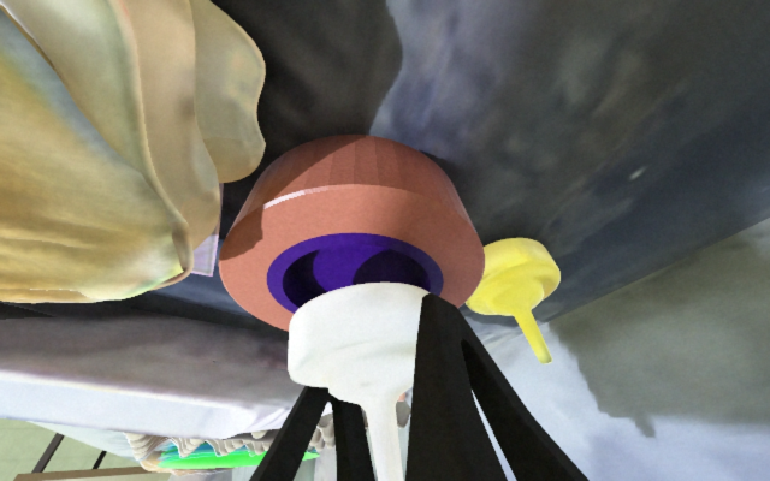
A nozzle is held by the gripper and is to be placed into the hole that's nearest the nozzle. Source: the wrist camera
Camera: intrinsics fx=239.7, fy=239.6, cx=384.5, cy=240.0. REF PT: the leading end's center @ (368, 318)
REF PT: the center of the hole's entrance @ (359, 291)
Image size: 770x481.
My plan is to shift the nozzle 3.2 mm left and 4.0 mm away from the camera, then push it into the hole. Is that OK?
Not yet. That move goes the wrong way. Swing the nozzle's rear end 7 deg left and 3 deg toward the camera, pivoting on its leading end. Shift the nozzle 3.2 mm left and 4.0 mm toward the camera. Then guide it straight in.
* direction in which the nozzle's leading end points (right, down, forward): [-0.18, -0.75, 0.63]
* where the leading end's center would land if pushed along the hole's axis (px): (367, 296)
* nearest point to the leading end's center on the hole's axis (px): (359, 313)
